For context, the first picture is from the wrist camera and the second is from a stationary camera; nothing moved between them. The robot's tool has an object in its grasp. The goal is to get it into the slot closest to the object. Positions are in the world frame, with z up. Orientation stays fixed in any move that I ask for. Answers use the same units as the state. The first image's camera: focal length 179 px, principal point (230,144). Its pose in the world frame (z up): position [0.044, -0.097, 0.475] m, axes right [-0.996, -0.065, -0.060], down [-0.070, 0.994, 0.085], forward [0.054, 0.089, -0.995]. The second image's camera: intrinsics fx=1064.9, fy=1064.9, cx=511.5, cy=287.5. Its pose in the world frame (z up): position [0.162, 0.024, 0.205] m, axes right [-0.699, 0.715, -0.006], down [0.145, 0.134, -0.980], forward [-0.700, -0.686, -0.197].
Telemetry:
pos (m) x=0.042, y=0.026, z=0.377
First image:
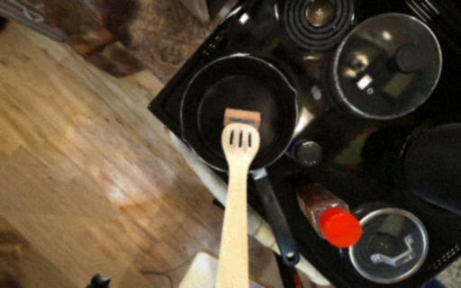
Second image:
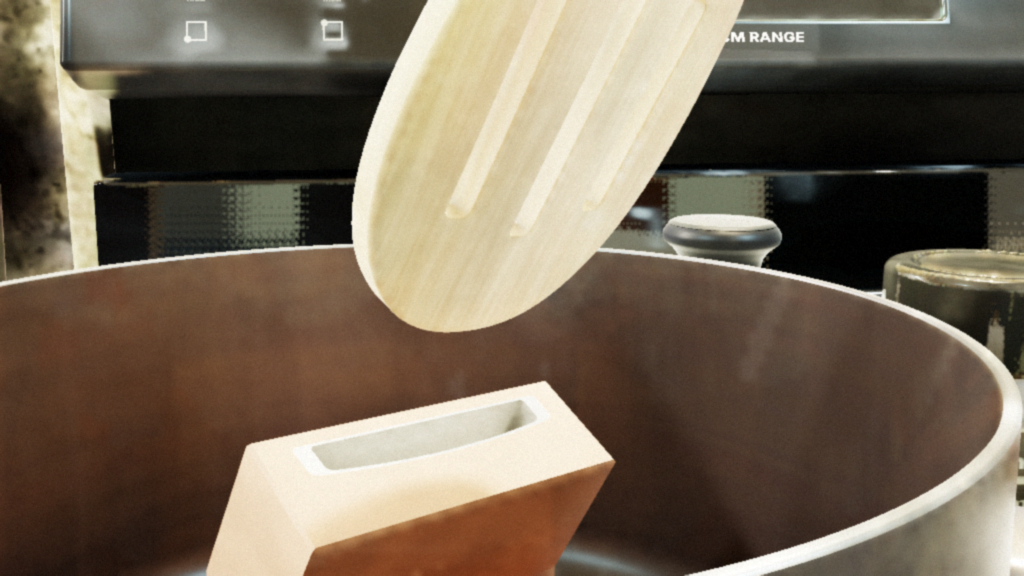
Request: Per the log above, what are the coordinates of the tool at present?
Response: x=0.042, y=0.026, z=0.377
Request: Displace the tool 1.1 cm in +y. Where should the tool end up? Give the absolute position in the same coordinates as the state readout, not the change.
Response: x=0.042, y=0.037, z=0.377
